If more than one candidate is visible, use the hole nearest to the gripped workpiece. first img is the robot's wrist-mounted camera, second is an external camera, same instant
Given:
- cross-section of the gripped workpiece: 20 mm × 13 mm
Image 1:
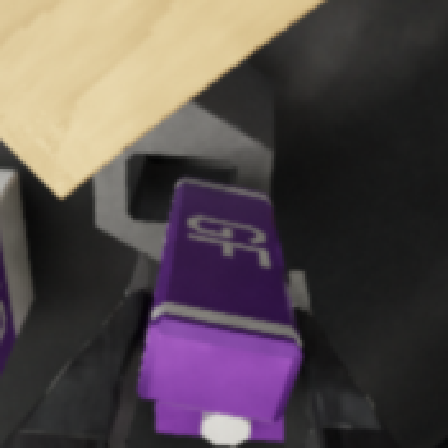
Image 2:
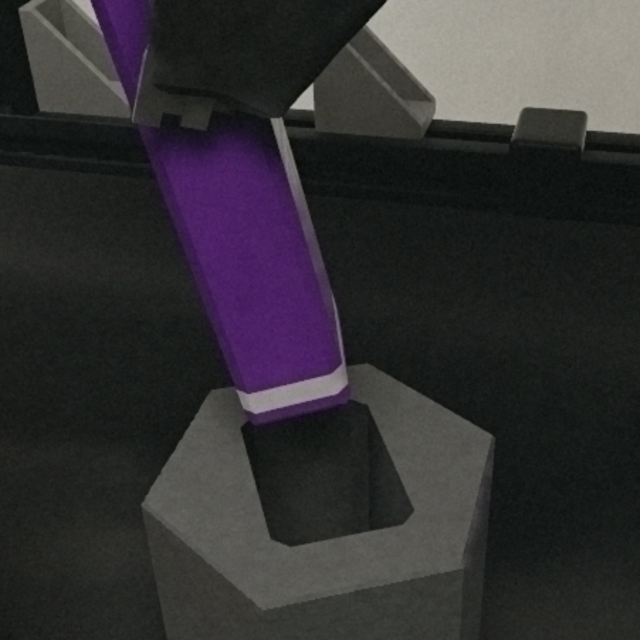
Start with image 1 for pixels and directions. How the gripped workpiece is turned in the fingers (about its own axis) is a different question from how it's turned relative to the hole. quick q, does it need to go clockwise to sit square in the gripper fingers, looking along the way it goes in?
no

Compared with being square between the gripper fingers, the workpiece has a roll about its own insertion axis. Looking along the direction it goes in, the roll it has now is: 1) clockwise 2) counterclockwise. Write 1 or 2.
1

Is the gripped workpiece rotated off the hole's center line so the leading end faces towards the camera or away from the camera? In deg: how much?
12° away

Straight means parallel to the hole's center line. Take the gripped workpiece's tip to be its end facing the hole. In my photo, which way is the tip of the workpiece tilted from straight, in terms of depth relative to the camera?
Away from the camera

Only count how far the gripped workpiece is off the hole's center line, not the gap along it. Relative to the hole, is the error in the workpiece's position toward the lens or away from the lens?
Toward the lens

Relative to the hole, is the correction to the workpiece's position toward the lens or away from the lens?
Away from the lens

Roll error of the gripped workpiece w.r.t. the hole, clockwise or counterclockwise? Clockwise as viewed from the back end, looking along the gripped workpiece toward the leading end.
Clockwise

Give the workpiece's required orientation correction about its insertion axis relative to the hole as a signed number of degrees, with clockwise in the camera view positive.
-9°

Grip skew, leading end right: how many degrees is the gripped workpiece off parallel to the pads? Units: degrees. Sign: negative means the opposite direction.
0
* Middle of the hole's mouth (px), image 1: [180, 191]
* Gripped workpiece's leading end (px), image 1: [218, 210]
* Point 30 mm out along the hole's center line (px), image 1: [162, 269]
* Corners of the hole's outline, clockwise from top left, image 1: [125, 152], [237, 160], [233, 228], [127, 220]
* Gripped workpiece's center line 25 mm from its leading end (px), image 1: [218, 257]
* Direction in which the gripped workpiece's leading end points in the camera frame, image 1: [0.01, -0.35, 0.94]
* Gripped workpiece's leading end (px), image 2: [298, 374]
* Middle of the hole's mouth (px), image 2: [322, 466]
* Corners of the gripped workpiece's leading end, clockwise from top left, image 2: [249, 342], [340, 319], [354, 410], [250, 435]
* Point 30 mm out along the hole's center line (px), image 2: [312, 261]
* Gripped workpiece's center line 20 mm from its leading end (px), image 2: [254, 241]
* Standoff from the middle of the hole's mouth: 8.2 mm
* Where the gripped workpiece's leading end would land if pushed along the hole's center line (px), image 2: [301, 423]
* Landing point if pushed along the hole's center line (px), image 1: [221, 191]

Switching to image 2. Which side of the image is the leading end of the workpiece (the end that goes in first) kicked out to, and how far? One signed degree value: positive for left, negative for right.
-12°

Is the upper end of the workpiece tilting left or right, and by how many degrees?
Left, 12 degrees
